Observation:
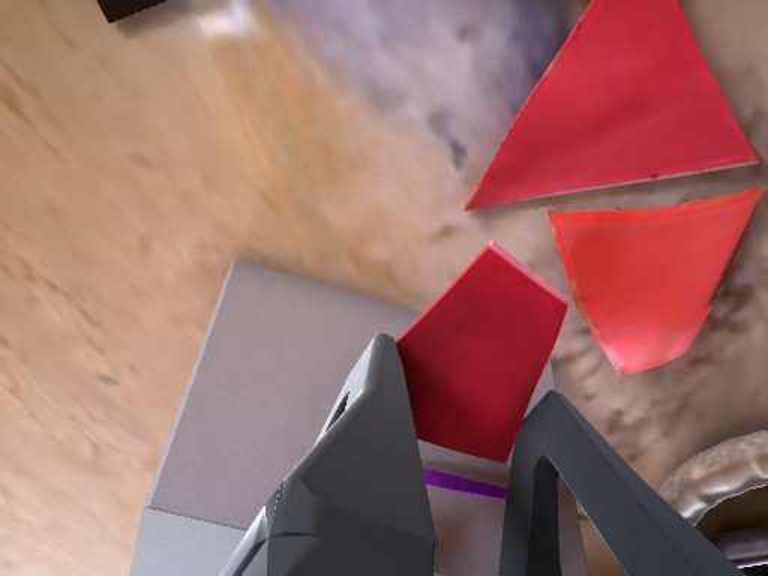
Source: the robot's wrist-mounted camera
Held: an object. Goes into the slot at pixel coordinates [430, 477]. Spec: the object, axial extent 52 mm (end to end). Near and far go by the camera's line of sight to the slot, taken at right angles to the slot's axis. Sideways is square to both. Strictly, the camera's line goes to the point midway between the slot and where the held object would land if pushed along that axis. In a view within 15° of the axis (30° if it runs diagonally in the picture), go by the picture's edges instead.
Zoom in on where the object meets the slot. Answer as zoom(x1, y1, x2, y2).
zoom(190, 126, 640, 576)
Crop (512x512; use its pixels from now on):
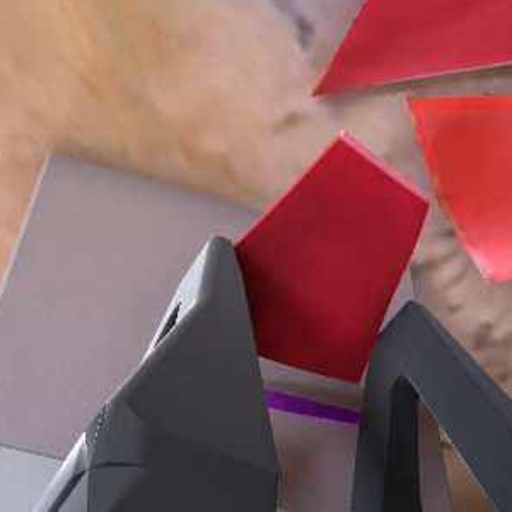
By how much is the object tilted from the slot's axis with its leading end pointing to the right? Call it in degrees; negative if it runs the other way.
-5
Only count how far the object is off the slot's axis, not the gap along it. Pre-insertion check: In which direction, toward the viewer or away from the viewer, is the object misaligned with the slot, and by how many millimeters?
Toward the viewer, 5.3 mm
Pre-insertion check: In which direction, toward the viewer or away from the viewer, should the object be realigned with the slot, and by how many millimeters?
Away from the viewer, 5.3 mm
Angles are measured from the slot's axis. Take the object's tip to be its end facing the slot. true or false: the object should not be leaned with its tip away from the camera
false
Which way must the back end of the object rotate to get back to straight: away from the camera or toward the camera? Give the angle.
Toward the camera, 3°
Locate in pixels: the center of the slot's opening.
(273, 399)
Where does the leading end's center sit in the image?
(261, 355)
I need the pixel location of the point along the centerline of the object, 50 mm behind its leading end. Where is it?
(383, 160)
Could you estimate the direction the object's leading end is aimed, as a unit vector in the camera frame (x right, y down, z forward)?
[-0.39, 0.75, 0.53]
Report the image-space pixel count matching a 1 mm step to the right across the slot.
4.8
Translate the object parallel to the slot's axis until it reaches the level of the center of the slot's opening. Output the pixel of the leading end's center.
(238, 402)
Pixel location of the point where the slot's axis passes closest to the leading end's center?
(296, 353)
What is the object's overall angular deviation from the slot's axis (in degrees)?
6°
